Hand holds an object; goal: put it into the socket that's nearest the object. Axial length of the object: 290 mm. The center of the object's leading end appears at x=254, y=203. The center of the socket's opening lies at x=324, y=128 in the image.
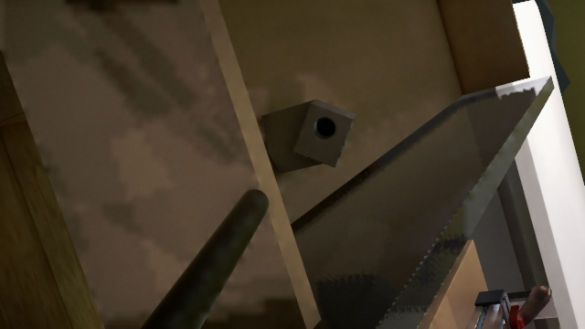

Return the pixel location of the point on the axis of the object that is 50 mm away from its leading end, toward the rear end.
x=219, y=255
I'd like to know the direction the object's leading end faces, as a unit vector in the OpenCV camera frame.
[0.12, -0.21, 0.97]
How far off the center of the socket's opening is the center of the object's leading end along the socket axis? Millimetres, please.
Hard to tell from nearly end-on: roughly 150 to 189 mm. A side view would settle it.
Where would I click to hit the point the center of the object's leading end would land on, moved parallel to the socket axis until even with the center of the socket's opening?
x=321, y=132
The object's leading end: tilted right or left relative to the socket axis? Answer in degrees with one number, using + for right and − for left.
-3
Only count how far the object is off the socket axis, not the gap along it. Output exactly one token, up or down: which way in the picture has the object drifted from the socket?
down
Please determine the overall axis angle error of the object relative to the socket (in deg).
3 deg
